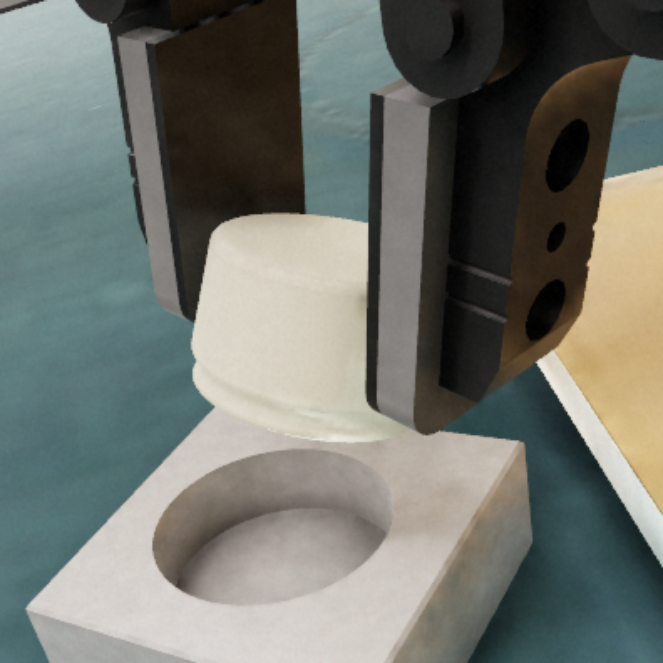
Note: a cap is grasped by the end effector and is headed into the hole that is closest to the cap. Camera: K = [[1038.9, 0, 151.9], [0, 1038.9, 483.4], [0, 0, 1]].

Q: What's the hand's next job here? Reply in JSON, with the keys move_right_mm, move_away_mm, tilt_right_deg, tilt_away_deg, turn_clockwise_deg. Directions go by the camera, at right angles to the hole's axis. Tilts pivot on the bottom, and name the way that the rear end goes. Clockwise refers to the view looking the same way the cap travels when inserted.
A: {"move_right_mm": -8.9, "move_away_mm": -1.8, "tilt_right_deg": -21, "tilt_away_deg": -6, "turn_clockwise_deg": 0}
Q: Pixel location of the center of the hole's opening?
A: (269, 520)
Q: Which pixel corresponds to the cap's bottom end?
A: (308, 390)
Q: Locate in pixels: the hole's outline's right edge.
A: (391, 492)
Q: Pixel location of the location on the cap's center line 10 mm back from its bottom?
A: (322, 315)
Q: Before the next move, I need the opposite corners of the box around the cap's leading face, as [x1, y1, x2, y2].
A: [192, 346, 426, 443]
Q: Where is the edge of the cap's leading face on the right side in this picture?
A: (424, 401)
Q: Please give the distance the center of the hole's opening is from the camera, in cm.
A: 14.3 cm
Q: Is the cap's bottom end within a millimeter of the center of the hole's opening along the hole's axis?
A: no
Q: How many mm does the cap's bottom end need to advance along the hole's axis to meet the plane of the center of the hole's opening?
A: 17.5 mm
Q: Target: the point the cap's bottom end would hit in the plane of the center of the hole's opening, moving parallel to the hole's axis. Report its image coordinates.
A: (331, 497)
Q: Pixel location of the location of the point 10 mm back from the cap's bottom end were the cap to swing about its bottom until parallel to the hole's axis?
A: (293, 321)
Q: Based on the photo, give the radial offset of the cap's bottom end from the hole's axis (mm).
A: 9.1
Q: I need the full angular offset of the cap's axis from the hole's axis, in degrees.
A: 22.0
